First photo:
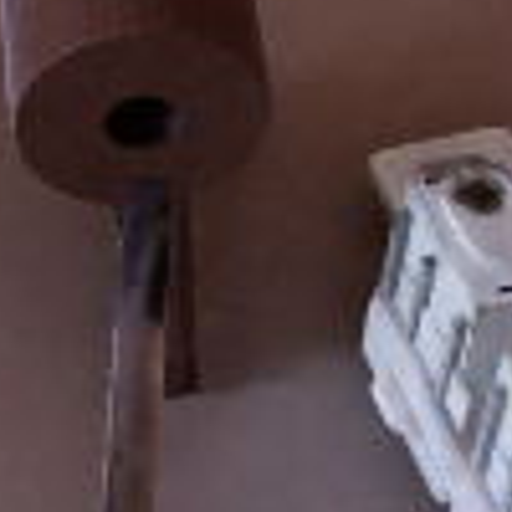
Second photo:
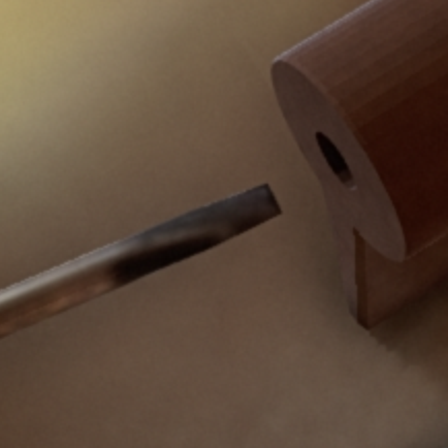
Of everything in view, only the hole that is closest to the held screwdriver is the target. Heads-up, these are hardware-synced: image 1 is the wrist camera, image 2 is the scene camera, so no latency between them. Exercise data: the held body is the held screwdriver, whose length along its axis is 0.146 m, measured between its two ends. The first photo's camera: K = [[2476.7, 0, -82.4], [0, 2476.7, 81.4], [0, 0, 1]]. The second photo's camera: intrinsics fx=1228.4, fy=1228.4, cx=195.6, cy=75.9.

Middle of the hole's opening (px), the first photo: (142, 122)
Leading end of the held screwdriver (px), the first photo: (150, 180)
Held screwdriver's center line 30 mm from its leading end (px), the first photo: (134, 416)
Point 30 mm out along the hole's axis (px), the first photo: (172, 356)
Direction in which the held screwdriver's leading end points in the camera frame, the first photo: [0.11, -0.69, 0.71]
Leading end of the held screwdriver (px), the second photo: (274, 197)
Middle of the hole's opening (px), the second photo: (335, 160)
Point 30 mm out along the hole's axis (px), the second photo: (108, 302)
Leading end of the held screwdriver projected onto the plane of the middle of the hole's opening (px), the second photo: (335, 159)
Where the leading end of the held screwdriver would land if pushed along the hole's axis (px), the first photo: (142, 120)
